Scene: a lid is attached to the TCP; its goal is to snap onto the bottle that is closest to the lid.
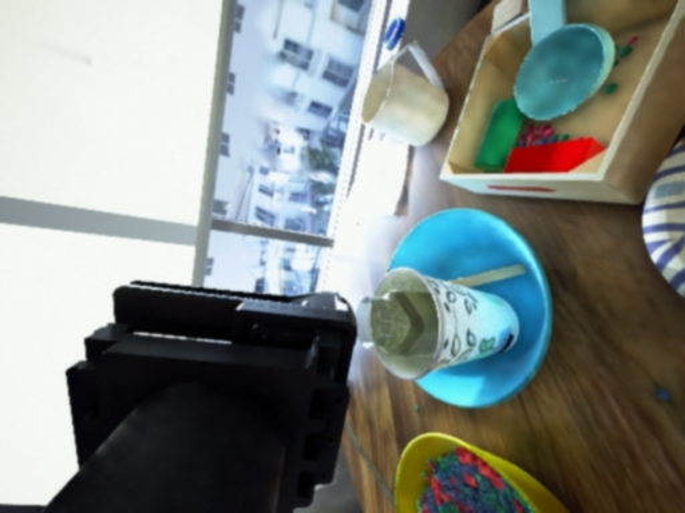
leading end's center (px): [340, 324]
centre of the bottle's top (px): [367, 321]
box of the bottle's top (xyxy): [355, 296, 381, 348]
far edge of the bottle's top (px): [354, 321]
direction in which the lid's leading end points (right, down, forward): [0.83, 0.01, 0.56]
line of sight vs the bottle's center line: 58°
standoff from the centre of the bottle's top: 16 mm
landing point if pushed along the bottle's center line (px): [357, 324]
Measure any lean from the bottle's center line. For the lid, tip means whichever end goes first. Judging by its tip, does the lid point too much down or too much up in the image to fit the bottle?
up
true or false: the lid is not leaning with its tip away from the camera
false
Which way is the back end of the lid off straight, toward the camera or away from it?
Toward the camera, by 7°.
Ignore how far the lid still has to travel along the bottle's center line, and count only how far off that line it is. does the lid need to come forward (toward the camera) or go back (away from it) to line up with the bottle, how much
forward, 15 mm
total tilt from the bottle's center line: 12°
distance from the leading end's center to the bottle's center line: 15 mm
